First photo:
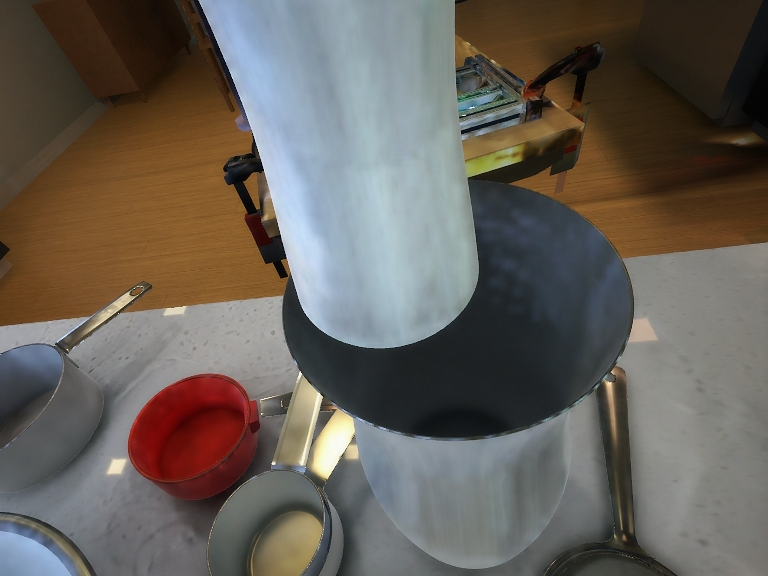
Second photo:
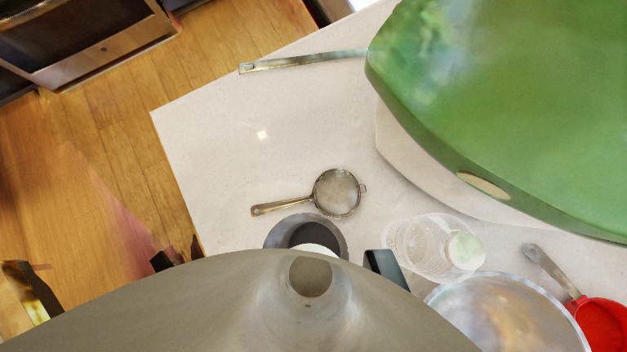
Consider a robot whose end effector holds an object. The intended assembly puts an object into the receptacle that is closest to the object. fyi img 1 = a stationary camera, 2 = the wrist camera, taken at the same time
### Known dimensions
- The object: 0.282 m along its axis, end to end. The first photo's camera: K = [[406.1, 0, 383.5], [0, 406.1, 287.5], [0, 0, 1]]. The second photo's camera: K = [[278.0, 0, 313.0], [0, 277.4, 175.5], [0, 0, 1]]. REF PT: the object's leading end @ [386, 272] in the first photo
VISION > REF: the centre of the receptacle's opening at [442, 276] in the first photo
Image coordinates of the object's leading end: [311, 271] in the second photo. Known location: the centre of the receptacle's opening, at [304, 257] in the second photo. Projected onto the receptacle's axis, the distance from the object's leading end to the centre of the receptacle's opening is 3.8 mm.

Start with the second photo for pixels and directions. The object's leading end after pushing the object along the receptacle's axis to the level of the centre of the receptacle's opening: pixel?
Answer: [311, 271]
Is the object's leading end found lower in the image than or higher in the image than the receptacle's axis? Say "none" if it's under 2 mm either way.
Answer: Lower
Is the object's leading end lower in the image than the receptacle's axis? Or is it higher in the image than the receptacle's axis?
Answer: Lower
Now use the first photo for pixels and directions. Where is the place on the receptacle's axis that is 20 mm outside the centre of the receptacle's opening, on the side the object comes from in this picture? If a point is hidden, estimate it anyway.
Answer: [435, 209]
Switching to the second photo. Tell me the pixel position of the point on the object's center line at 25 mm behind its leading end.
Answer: [311, 273]
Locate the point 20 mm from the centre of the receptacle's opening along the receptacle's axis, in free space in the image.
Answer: [302, 259]
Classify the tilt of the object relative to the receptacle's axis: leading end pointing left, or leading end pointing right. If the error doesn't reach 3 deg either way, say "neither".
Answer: Left
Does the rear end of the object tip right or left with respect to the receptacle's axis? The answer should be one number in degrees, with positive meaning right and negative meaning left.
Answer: 4
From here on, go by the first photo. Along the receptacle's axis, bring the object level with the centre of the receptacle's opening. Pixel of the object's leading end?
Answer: [389, 283]
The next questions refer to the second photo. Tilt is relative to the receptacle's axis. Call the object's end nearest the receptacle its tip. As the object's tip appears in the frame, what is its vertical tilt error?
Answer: Tip tilted down
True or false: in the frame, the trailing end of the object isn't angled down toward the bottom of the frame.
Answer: True
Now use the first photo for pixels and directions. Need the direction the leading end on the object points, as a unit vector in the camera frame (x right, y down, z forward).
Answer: [0.13, 0.59, 0.79]
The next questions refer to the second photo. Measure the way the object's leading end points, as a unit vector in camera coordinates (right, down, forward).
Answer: [-0.01, 0.28, 0.96]
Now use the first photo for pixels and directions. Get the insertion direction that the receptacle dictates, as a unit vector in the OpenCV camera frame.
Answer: [0.17, 0.66, 0.73]
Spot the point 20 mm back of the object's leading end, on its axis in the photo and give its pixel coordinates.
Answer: [373, 209]
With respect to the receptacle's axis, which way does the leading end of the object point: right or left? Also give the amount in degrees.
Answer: Left, 2 deg
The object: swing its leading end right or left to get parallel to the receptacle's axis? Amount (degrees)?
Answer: Right, 2 deg
